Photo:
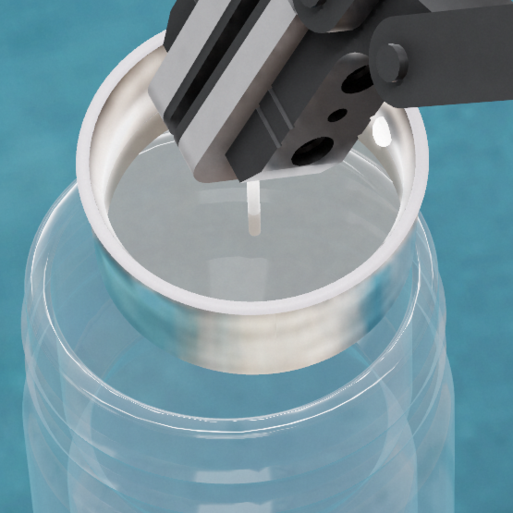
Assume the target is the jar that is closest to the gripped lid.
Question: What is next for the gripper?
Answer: Swing the gripped lid's rear end 11° away from the camera, pivoting on its leading end. Shift the gripped lid 0.004 m left and 0.002 m toward the camera. Then slide it straight in.
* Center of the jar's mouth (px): (230, 271)
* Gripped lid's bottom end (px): (254, 233)
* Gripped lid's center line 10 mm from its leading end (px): (253, 199)
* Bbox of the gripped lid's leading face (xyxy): [94, 95, 415, 374]
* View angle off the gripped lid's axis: 30°
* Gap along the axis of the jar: 0.006 m
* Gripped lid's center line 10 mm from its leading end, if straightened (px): (252, 188)
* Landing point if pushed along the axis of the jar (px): (256, 260)
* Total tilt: 11°
